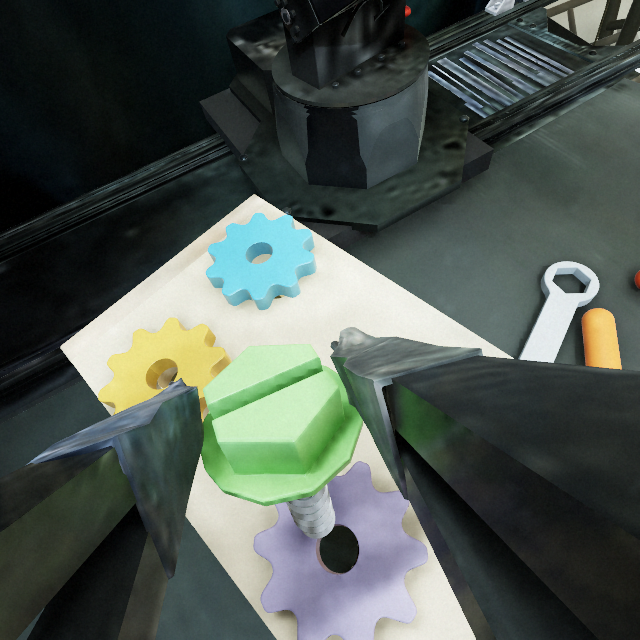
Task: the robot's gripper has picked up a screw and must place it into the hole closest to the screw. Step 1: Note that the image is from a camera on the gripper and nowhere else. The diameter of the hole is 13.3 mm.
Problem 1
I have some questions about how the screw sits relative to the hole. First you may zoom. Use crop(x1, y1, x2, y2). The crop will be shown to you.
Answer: crop(250, 420, 460, 630)
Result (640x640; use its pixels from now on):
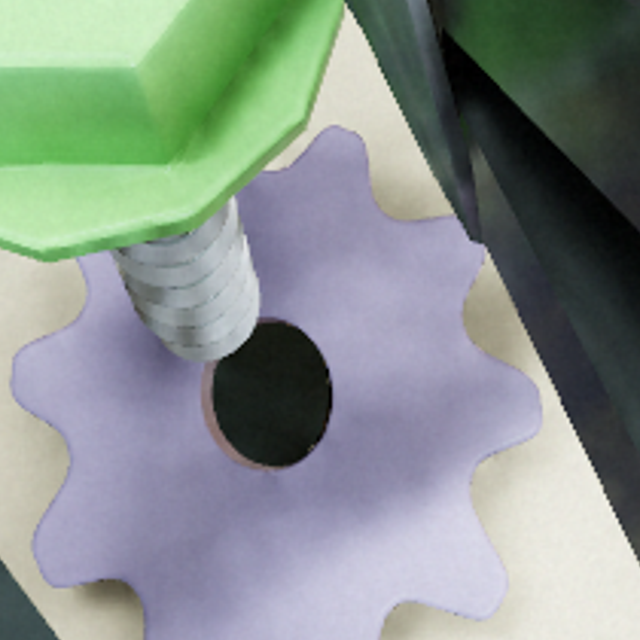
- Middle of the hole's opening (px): (265, 392)
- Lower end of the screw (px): (204, 301)
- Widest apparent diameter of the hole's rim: 154 px
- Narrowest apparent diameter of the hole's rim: 130 px
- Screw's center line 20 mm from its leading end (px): (169, 200)
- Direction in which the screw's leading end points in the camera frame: [0.14, 0.75, 0.64]
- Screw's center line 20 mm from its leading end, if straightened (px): (169, 284)
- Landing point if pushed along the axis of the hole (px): (221, 310)
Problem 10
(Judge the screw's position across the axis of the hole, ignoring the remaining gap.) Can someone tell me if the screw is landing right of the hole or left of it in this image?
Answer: It's landing left of it.
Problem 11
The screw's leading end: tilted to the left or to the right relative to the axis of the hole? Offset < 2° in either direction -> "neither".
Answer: neither
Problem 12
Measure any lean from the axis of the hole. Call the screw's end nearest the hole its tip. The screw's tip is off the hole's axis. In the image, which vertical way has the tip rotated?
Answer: Down
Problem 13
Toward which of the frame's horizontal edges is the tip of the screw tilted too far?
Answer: Toward the bottom edge
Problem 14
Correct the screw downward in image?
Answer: Yes
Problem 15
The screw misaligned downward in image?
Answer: No
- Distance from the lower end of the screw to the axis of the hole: 9 mm
